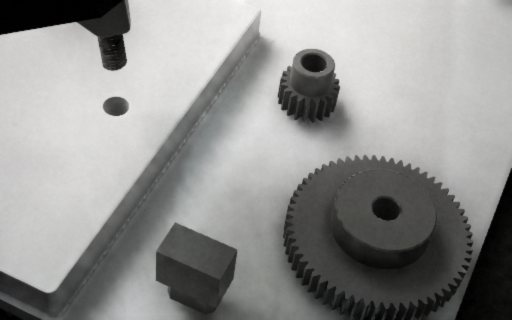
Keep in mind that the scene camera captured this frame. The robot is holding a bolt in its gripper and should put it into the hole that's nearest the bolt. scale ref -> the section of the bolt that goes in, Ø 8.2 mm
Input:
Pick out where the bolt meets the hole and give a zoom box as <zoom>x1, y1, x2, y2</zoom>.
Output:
<zoom>60, 20, 170, 130</zoom>
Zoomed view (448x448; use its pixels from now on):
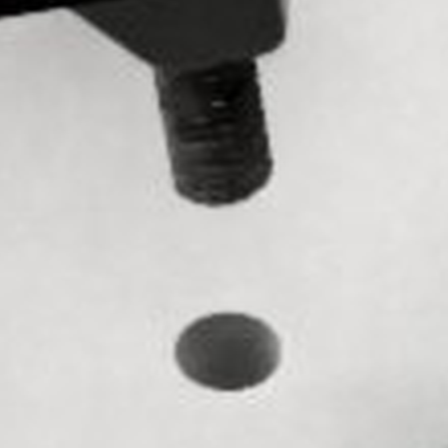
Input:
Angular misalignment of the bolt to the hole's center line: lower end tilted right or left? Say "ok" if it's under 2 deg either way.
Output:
Right
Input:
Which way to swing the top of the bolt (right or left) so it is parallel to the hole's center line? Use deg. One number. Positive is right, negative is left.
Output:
6
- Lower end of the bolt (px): (223, 176)
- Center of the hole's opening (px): (228, 350)
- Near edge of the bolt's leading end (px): (224, 209)
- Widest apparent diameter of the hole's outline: 105 px
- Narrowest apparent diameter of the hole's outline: 76 px
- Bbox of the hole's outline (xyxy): [176, 313, 281, 389]
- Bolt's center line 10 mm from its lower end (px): (206, 80)
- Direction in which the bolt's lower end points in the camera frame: [0.02, 0.69, 0.72]
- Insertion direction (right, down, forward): [-0.09, 0.64, 0.76]
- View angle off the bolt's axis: 50 deg
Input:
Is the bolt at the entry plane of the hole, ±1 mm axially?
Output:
No
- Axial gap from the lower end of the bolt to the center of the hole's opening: 21.0 mm
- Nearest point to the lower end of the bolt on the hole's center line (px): (223, 175)
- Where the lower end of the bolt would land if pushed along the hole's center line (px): (229, 351)
